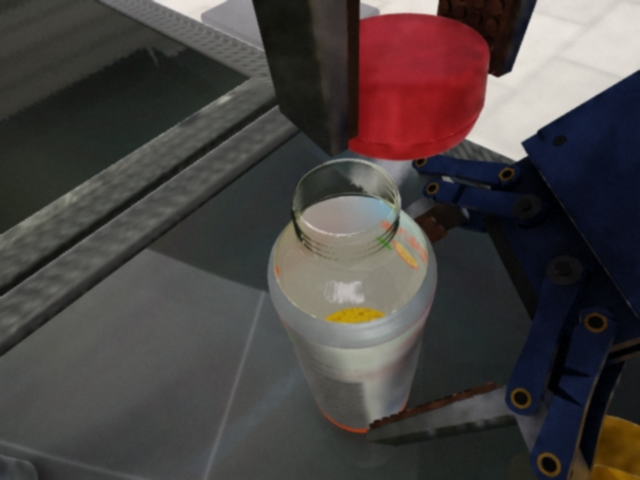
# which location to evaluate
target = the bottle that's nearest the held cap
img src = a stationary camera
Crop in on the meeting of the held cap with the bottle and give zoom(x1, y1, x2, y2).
zoom(230, 0, 550, 320)
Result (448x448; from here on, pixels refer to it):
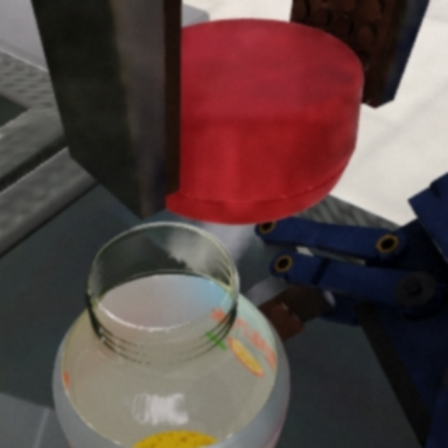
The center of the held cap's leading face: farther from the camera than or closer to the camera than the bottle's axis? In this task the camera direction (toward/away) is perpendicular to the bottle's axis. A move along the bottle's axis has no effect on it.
Farther
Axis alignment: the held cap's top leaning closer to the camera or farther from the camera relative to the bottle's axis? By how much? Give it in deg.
Farther, 4°
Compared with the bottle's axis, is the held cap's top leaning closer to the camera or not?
No
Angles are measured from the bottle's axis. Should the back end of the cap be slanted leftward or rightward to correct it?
It should be slanted leftward.
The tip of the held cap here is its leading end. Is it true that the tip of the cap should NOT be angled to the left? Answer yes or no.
yes
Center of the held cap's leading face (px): [232, 163]
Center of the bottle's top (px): [159, 273]
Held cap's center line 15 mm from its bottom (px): [239, 80]
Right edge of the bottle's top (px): [236, 270]
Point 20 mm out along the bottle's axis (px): [152, 193]
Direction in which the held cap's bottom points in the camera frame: [0.07, 0.64, 0.76]
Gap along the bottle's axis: 1.85 cm
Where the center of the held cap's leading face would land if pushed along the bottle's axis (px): [228, 238]
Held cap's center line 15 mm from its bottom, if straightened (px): [236, 84]
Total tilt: 4°
